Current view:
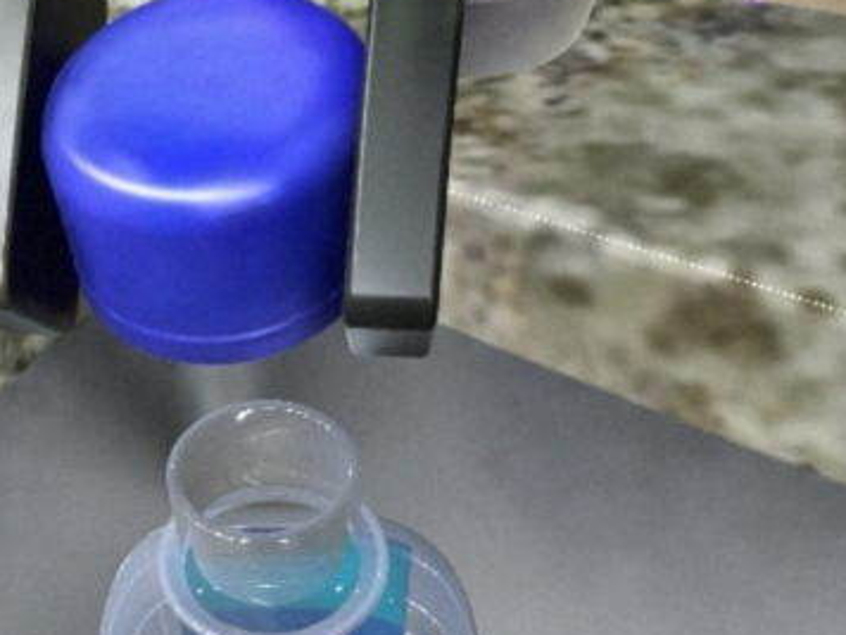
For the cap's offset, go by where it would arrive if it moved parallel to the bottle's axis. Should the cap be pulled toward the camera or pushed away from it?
pushed

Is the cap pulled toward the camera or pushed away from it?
pulled

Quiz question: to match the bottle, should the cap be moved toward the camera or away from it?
Away from it

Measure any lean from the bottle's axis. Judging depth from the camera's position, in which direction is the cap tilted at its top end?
Toward the camera's position

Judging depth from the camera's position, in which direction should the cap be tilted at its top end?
Away from the camera's position

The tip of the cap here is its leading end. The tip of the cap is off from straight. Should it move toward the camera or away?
toward

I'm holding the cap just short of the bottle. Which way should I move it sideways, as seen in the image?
Right.

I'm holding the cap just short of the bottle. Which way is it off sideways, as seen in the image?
Left.
